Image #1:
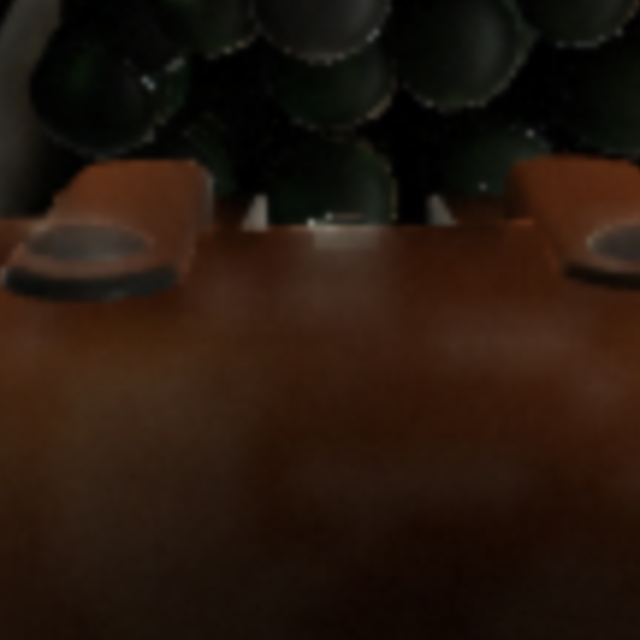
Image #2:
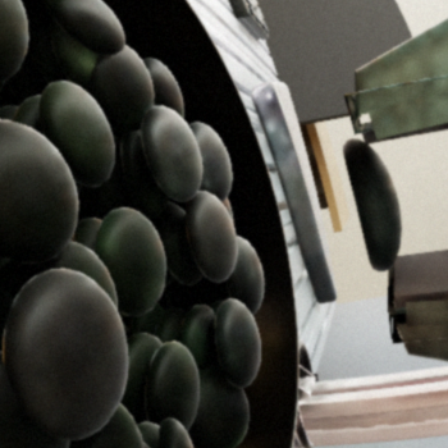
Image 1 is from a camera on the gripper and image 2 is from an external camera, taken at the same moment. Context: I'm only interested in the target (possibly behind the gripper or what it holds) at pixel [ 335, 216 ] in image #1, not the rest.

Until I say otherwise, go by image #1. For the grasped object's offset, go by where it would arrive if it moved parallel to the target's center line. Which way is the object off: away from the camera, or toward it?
toward
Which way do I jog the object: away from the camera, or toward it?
away
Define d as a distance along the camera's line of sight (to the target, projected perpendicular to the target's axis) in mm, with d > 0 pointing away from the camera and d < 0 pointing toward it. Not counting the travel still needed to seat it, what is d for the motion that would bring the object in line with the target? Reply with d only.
1.7
